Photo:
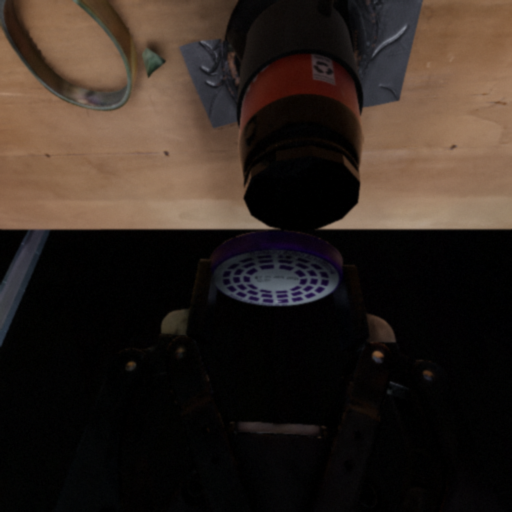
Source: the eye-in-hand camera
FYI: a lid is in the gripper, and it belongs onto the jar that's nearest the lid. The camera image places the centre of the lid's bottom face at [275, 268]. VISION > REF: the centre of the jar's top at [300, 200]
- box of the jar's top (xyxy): [243, 155, 359, 231]
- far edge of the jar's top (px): [298, 231]
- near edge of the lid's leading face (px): [271, 229]
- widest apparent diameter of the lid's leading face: 133 px
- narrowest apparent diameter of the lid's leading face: 64 px
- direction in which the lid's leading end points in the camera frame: [0.04, -0.86, 0.51]
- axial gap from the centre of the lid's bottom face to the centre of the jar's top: 33.8 mm
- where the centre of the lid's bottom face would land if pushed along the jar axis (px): [275, 214]

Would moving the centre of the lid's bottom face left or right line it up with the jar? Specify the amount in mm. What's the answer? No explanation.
right, 13.8 mm

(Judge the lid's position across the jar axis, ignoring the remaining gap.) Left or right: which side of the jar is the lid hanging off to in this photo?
left

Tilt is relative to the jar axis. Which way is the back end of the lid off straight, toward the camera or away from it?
Toward the camera, by 3°.

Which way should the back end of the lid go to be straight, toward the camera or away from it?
Away from the camera, by 3°.

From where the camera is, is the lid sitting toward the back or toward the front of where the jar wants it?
back

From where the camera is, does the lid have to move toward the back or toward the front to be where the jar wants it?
front
